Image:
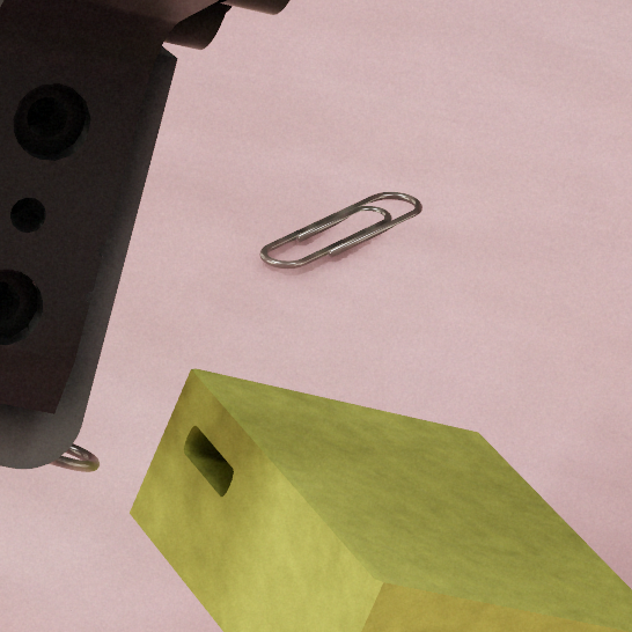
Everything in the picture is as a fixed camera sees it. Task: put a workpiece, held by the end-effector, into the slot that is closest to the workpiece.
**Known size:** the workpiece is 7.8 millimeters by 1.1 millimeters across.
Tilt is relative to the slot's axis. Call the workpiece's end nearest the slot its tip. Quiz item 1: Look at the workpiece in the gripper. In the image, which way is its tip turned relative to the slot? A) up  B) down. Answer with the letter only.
B

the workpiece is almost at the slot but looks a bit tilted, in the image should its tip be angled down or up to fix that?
its tip should be angled up.

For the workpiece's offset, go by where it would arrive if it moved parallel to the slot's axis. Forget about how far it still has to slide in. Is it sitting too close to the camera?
No

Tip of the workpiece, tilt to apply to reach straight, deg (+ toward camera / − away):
-12°

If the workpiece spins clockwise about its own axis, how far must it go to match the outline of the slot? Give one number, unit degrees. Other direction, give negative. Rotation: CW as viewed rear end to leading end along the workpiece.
9

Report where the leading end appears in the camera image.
(98, 463)

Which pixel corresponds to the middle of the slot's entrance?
(208, 460)

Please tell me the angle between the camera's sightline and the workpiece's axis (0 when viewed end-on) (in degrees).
73°

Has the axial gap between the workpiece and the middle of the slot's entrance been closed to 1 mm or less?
no

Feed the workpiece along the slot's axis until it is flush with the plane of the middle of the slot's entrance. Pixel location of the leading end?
(187, 481)

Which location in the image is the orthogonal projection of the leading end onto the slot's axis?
(119, 441)
